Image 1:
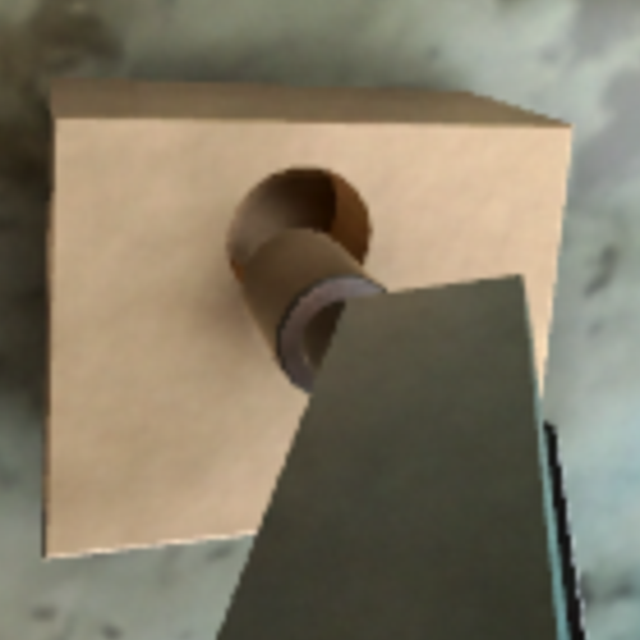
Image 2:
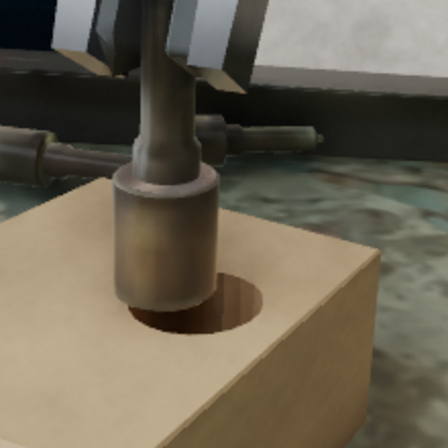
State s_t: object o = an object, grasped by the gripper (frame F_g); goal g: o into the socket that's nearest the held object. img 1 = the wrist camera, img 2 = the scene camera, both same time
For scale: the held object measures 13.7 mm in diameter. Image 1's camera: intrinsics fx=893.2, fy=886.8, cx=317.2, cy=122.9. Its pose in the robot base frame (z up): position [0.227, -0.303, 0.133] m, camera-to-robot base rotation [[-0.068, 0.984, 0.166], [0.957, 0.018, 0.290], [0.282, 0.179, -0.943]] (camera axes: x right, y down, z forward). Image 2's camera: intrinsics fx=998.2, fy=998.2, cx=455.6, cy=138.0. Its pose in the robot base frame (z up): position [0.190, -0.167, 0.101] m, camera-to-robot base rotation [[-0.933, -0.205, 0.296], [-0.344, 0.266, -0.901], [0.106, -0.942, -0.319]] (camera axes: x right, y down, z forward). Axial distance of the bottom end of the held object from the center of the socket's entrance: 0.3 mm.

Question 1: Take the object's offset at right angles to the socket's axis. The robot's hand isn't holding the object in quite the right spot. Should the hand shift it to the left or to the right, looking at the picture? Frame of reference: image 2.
It should shift it to the right.
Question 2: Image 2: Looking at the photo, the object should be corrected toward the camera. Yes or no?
Yes
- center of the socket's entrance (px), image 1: (300, 239)
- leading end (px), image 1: (295, 282)
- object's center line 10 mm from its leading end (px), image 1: (320, 312)
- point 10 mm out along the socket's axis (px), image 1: (324, 266)
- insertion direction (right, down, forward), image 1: [-0.28, -0.18, 0.94]
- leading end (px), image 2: (165, 288)
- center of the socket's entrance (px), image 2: (197, 301)
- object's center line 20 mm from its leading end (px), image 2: (167, 155)
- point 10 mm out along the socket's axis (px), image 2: (198, 235)
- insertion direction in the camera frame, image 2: [-0.11, 0.94, 0.32]
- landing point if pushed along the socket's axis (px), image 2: (165, 290)
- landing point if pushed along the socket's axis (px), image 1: (295, 281)
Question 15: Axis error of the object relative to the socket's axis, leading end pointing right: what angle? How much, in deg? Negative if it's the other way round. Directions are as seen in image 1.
-1
